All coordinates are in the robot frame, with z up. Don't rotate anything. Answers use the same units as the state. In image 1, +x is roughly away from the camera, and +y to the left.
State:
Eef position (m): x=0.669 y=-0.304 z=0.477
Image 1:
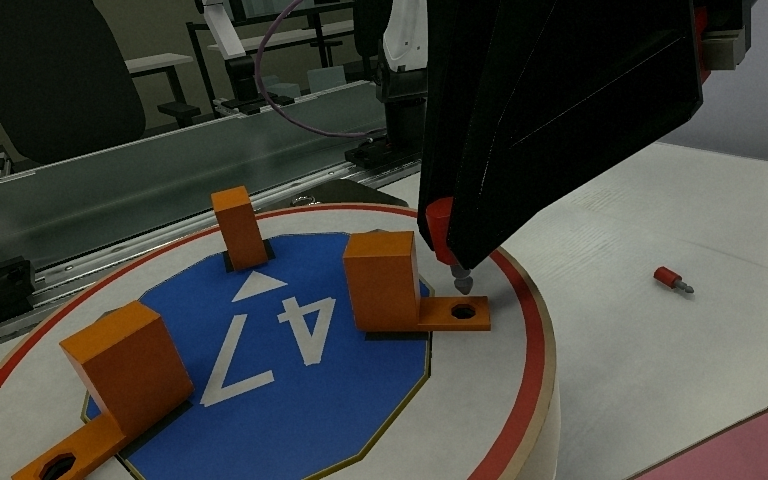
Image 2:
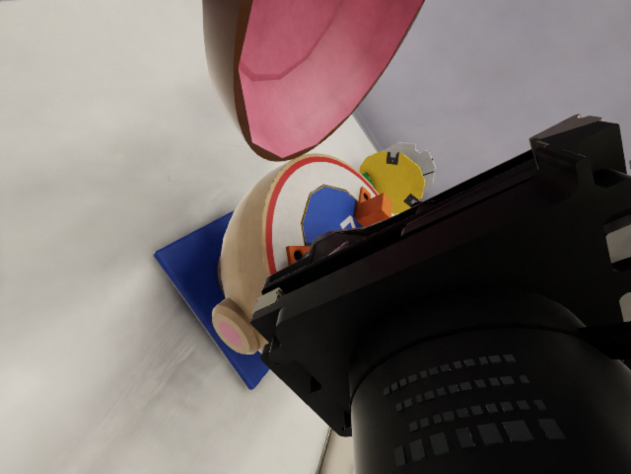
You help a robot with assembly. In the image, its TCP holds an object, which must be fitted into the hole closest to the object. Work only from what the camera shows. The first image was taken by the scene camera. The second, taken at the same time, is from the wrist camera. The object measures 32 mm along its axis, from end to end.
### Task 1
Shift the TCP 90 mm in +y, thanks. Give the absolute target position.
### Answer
x=0.669 y=-0.214 z=0.477
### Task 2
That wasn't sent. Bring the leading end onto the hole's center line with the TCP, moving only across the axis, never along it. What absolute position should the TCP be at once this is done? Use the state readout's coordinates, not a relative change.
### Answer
x=0.666 y=-0.303 z=0.477
